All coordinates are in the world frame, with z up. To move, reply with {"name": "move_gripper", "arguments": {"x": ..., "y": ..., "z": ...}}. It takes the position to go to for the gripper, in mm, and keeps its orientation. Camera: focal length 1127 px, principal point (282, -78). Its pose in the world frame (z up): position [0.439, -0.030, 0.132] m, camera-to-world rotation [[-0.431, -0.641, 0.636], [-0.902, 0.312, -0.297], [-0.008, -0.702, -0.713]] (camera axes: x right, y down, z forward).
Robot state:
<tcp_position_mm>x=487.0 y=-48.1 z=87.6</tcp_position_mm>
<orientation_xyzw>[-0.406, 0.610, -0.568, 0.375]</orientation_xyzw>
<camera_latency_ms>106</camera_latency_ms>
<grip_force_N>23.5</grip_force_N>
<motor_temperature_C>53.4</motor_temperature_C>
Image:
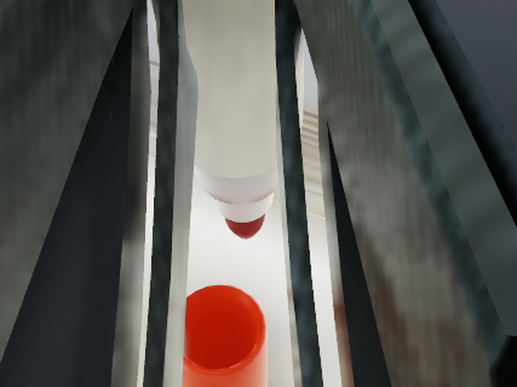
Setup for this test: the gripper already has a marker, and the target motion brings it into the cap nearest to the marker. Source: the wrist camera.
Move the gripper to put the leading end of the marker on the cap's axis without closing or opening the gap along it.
{"name": "move_gripper", "arguments": {"x": 488.7, "y": -44.7, "z": 87.6}}
